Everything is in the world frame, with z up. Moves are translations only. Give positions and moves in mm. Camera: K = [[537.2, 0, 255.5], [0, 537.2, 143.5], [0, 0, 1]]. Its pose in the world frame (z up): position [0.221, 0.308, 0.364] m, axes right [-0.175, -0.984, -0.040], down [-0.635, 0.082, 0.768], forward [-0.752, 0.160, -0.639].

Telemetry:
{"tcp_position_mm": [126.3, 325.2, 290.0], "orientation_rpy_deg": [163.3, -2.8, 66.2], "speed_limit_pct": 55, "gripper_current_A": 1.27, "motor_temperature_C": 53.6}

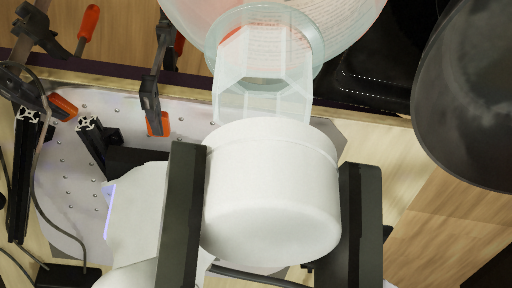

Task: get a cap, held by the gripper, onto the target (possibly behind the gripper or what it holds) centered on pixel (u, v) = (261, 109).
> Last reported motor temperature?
53.6 C
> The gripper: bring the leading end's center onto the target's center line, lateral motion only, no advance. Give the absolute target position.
[126.7, 326.9, 290.0]
